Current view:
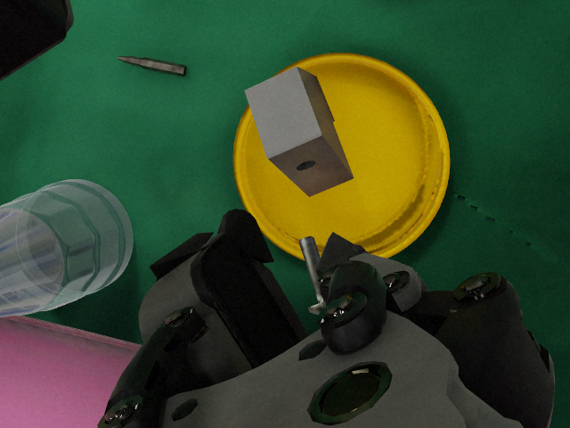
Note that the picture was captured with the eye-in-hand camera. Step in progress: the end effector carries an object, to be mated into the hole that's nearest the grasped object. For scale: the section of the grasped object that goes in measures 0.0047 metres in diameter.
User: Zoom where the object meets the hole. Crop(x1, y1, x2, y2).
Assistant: crop(170, 130, 350, 310)
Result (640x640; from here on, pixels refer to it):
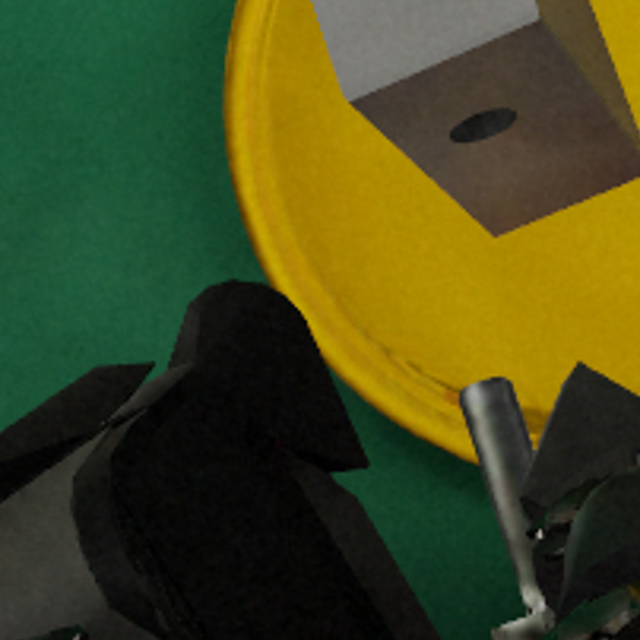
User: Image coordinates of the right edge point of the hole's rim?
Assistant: [517, 114]
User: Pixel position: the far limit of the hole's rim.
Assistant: [487, 138]
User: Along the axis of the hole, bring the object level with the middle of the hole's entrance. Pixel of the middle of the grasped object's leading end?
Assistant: [400, 143]
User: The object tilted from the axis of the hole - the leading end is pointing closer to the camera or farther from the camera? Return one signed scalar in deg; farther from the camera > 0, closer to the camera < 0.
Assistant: -7
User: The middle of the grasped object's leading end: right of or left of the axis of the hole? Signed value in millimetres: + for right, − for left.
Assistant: -7
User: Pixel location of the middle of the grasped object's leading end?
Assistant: [482, 383]
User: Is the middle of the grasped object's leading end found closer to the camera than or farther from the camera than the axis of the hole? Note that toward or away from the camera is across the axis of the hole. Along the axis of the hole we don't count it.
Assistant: Closer
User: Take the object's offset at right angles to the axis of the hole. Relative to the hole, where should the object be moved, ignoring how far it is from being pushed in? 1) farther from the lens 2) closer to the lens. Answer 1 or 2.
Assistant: 1
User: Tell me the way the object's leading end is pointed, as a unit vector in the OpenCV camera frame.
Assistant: [-0.31, -0.93, 0.19]
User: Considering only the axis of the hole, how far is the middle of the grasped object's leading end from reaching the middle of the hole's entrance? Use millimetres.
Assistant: 23 mm
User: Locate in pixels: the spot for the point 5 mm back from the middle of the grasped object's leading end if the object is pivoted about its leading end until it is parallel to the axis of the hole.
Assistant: [500, 438]
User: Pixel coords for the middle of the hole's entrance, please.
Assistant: [483, 125]
